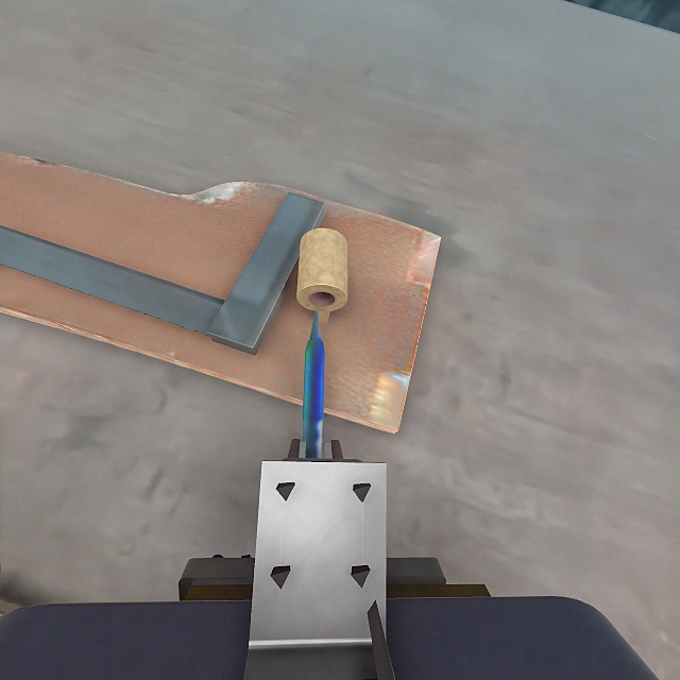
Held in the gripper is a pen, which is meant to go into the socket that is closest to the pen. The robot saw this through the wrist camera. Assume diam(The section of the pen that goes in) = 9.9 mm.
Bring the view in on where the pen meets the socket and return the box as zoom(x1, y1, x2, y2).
zoom(270, 270, 380, 380)
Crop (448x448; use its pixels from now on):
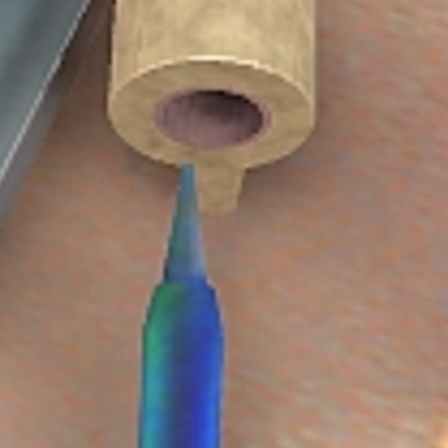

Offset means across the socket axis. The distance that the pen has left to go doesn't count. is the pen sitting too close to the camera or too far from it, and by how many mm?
too close to the camera, 3.2 mm

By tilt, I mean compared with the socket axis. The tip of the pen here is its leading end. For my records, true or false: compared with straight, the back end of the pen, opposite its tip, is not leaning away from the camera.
False

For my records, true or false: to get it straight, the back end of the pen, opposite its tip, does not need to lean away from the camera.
True

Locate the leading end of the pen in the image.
(188,164)

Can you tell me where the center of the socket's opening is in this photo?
(212,118)

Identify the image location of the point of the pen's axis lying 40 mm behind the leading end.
(179,441)

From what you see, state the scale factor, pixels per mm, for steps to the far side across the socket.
3.6

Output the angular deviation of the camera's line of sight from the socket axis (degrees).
58°

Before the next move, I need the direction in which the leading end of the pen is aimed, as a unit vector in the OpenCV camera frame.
[0.01, -0.97, 0.23]

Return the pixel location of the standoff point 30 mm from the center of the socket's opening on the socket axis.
(207,300)

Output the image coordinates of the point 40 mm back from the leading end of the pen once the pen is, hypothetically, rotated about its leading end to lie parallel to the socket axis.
(178,426)

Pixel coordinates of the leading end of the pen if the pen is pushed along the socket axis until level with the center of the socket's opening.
(190,106)

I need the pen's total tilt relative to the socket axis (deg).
12°
